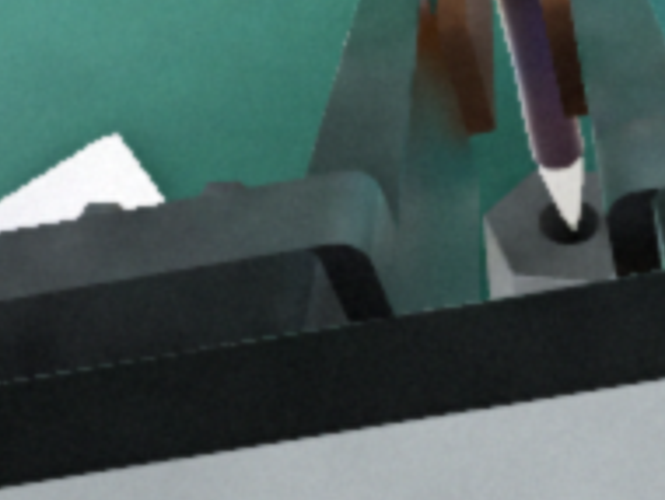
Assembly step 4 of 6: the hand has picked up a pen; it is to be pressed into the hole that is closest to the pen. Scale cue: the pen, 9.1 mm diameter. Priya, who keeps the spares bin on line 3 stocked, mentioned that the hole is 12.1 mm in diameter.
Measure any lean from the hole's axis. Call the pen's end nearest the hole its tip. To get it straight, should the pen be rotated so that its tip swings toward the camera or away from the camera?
Toward the camera
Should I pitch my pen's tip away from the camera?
No.
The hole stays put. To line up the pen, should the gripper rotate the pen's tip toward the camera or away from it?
Rotate the tip 2.0° toward the camera.
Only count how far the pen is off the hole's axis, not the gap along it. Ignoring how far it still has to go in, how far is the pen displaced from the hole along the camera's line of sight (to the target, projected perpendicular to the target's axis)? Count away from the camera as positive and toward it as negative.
-3.6 mm
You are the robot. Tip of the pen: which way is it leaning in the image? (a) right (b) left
a
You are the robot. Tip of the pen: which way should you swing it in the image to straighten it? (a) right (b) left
b
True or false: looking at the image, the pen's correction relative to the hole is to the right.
False
